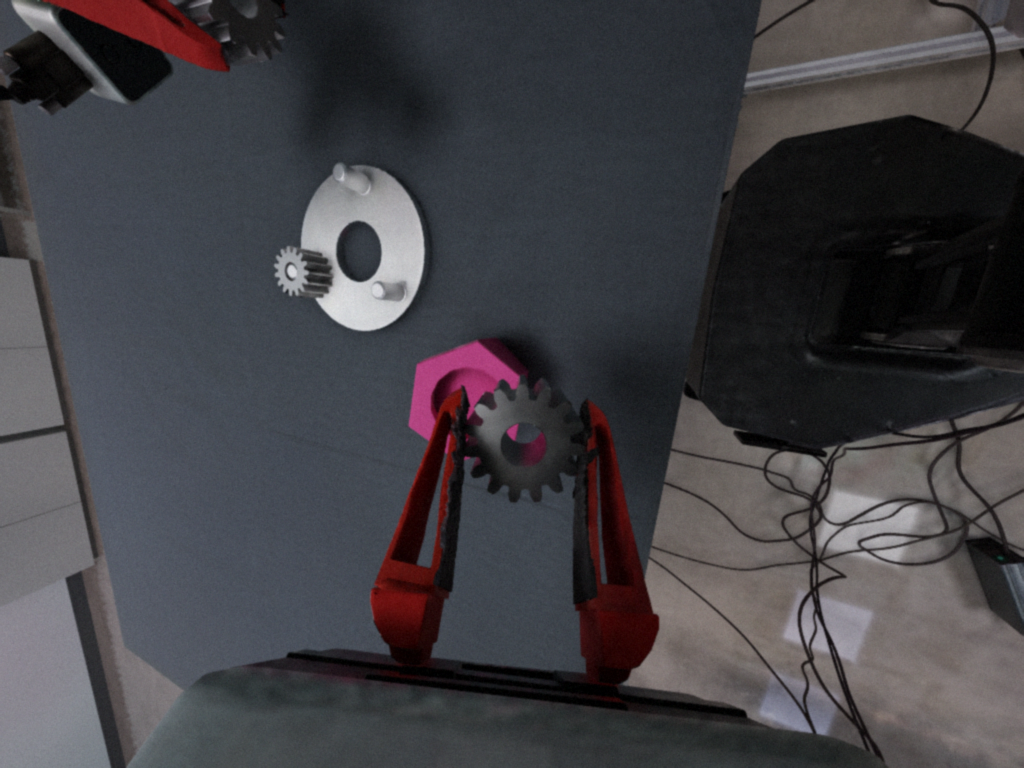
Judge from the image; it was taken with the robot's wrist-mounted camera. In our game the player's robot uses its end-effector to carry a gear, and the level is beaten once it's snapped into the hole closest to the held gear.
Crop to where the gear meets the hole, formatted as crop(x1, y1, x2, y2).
crop(350, 270, 610, 530)
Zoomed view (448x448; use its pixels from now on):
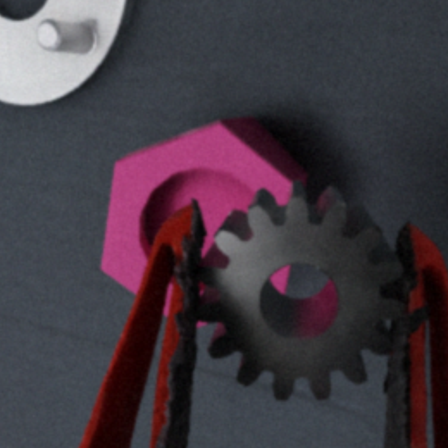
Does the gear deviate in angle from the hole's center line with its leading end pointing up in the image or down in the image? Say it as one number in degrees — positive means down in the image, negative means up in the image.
2
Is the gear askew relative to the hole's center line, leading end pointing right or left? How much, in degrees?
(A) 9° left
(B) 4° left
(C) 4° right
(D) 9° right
D
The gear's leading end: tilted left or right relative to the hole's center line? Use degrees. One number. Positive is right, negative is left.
9
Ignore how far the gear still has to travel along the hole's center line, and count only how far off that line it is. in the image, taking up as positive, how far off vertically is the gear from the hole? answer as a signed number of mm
+8 mm
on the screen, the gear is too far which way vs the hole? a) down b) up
b
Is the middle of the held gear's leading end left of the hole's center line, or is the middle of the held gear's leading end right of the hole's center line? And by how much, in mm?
Right, 24 mm
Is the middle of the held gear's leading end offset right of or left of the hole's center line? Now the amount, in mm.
Right, 24 mm
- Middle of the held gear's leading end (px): [299, 268]
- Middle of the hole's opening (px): [203, 230]
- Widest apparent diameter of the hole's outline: 128 px
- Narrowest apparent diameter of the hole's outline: 123 px
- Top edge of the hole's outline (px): [202, 167]
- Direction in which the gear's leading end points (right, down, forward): [0.03, -0.14, 0.99]
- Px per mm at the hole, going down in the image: 2.6
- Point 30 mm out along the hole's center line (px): [202, 252]
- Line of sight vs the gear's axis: 15°
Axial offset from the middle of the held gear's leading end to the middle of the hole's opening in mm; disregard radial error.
Hard to tell when looking along the axis: roughly 63 to 85 mm. A side view would help.
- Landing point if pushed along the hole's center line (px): [267, 207]
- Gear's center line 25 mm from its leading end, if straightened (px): [318, 305]
